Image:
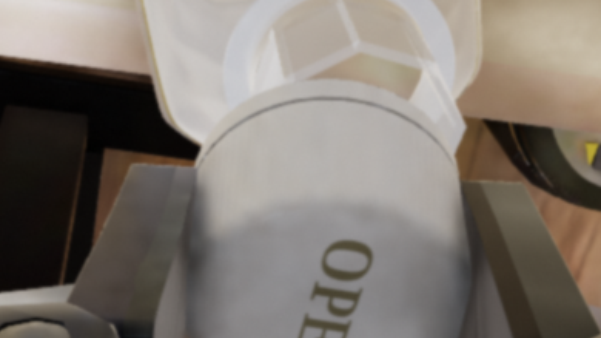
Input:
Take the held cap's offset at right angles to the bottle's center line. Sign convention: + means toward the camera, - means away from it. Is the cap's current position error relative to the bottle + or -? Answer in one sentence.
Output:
The error is -.
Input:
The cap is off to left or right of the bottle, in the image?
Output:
Left
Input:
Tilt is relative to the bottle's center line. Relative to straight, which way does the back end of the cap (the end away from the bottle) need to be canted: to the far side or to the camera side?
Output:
Camera side
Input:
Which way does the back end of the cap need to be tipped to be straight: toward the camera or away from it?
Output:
The back end needs to be tipped toward the camera.
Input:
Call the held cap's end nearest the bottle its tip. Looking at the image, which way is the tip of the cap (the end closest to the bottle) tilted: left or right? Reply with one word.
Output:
right
